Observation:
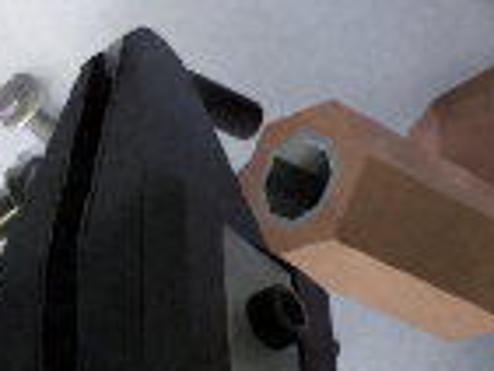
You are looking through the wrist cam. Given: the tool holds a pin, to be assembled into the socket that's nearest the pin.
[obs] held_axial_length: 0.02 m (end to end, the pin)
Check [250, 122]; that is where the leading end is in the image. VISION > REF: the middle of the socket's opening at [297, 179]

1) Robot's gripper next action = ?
Tilt the pin's rear end 4° towards the camera, pivoting on its leading end. Shift the pin 3.4 mm down in the image and 3.4 mm towards the camera. Then slide it straight in.
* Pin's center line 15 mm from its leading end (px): [148, 73]
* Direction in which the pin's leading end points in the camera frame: [0.80, 0.35, 0.50]
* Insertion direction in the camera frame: [0.76, 0.35, 0.55]
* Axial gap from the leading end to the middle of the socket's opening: 7.1 mm
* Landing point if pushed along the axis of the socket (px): [292, 143]
